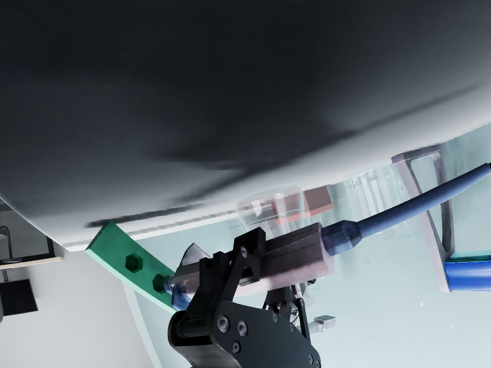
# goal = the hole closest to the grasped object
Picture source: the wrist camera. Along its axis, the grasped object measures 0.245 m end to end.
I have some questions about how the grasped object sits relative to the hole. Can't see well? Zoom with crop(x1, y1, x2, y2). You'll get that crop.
crop(120, 250, 220, 350)
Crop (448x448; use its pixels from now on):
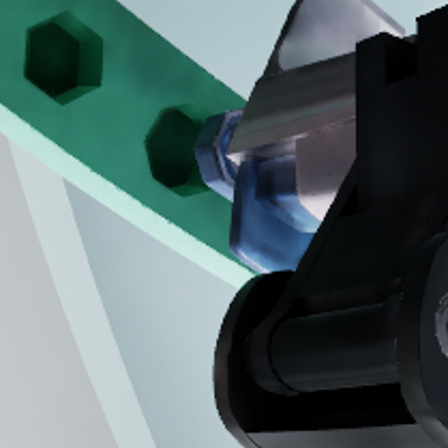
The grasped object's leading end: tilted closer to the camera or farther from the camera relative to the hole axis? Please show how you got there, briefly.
If it were straight, the grasped object would be seen about 28° from end-on
It's seen about 37° from end-on
Its tail end leans 37 - 28 = 9° farther from the camera, so its leading end points closer to the camera
=> closer
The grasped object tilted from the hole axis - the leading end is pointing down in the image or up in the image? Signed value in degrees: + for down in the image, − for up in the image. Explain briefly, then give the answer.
Leading end at [231, 155]
30 mm back along its center line: [331, 137]
If it were straight, that would be at [312, 162]
The difference has a component of 26.9 px up in the image
At about 5.67 px/mm, that's 26.9 / 5.67 = 4.7 mm
Its tail end leans asin(4.7 / 30) = 9° that way, so its leading end points down in the image
=> 9
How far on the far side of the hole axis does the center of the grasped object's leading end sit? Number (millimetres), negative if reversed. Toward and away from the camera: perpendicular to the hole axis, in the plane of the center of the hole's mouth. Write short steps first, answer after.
Leading end at [231, 155], hole at [188, 149]
Gap along the axis ≈ 15.6 mm
Pushed straight in, it lands at [196, 152]
Its miss has a component of 8.4 px farther from the camera
Scale that way ≈ 4.34 px/mm
Offset = 8.4 / 4.34 = 1.9 mm
=> 1.9
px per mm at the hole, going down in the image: 4.8
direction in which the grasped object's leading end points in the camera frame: [-0.79, 0.40, 0.46]
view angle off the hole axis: 25°
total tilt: 12°
